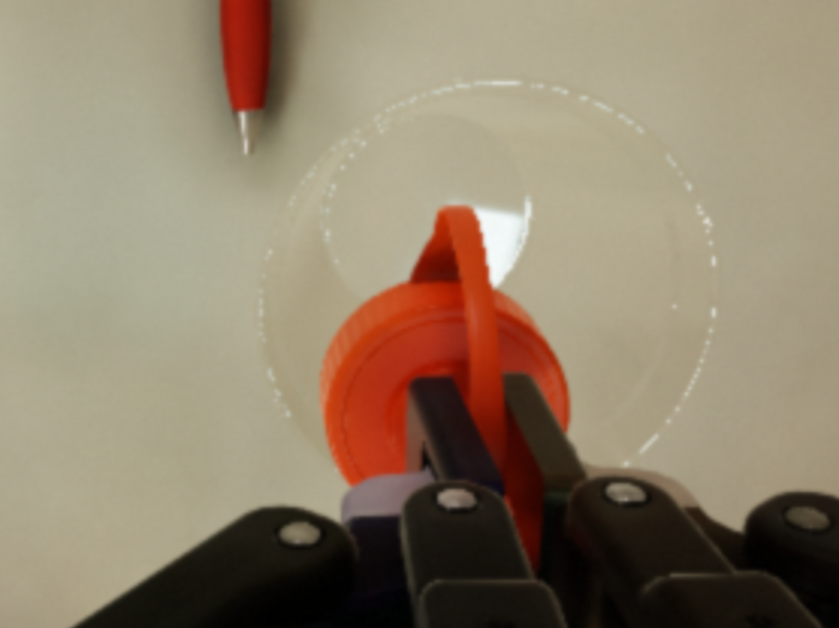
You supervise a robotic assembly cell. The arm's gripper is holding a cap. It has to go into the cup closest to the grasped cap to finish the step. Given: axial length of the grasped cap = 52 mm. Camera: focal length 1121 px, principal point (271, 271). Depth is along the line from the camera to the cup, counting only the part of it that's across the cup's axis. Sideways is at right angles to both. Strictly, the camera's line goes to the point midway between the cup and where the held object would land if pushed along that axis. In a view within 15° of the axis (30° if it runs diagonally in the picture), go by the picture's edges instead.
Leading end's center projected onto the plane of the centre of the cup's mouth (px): (416, 335)
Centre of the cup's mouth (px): (488, 311)
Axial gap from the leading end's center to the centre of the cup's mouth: 25.0 mm
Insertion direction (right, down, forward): [-0.02, -0.28, 0.96]
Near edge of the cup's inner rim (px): (384, 115)
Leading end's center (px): (436, 382)
